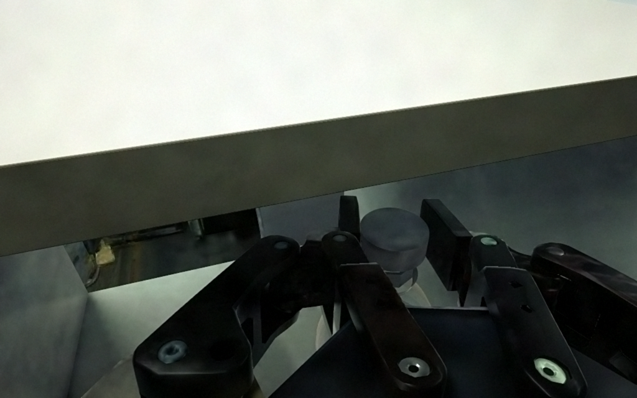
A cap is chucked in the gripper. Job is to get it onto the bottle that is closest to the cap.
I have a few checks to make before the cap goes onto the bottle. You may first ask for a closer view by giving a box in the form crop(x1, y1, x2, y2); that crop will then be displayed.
crop(320, 200, 440, 320)
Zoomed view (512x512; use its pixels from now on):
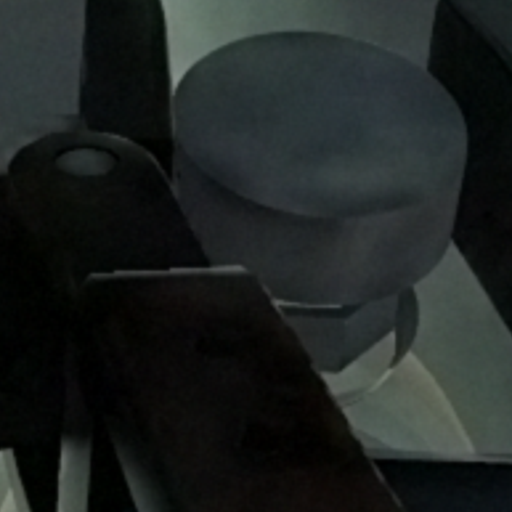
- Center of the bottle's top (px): [293, 241]
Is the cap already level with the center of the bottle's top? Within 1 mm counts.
No
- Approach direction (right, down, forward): [0.01, 0.82, 0.58]
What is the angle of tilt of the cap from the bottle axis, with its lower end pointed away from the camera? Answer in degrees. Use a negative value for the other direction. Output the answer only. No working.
0
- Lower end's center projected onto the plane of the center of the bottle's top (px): [297, 270]
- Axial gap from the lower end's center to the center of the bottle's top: 9.0 mm
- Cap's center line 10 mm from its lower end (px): [316, 124]
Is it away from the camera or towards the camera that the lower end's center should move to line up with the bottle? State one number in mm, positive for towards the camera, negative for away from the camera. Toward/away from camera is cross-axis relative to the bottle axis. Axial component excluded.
-4.1
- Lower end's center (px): [306, 204]
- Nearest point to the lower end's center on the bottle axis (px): [301, 175]
